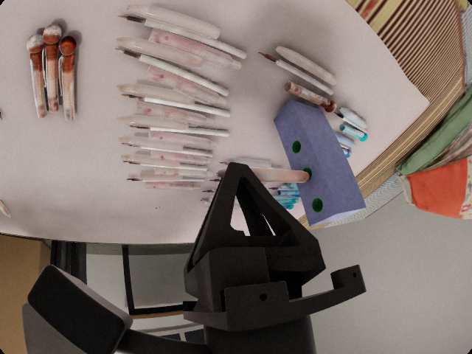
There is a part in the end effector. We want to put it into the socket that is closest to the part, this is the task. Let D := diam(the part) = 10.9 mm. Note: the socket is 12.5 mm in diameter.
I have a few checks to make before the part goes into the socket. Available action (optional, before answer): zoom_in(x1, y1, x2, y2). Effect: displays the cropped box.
zoom_in(250, 120, 350, 220)
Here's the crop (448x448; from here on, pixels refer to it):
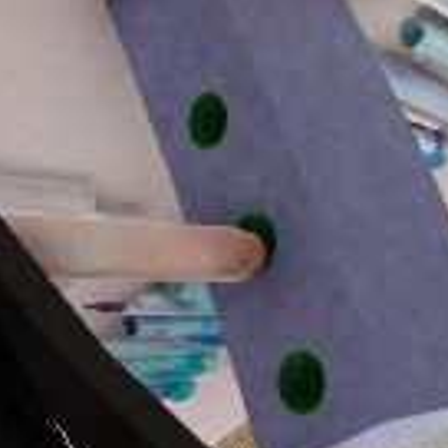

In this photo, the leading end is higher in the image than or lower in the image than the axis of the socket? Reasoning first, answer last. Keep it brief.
Leading end at [249, 255], socket at [253, 243]
Gap along the axis ≈ 2.7 mm
Pushed straight in, it lands at [258, 255]
Its miss has a component of 11.8 px toward the bottom of the picture
Scale that way ≈ 4.81 px/mm
Offset = 11.8 / 4.81 = 2.5 mm
Answer: Lower

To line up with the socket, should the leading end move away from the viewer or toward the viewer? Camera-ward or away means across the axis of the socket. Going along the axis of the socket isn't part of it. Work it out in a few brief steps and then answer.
Leading end at [249, 255], socket at [253, 243]
Gap along the axis ≈ 2.7 mm
Pushed straight in, it lands at [258, 255]
Its miss has a component of 5.3 px toward the viewer
Scale that way ≈ 3.42 px/mm
Offset = 5.3 / 3.42 = 1.5 mm
Answer: Away

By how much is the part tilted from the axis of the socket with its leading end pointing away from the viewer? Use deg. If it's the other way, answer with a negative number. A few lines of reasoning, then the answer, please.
Leading end at [249, 255]
50 mm back along its center line: [48, 247]
If it were straight, that would be at [52, 248]
The difference has a component of 4.1 px away from the viewer
At about 3.18 px/mm, that's 4.1 / 3.18 = 1.3 mm
Its tail end leans asin(1.3 / 50) = 1° that way, so its leading end points toward the viewer
Answer: -1

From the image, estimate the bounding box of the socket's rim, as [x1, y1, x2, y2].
[233, 213, 275, 273]

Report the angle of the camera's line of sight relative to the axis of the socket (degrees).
43 degrees

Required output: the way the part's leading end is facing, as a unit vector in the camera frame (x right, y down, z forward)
[0.90, 0.03, 0.43]

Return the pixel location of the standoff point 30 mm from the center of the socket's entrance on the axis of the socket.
[146, 238]
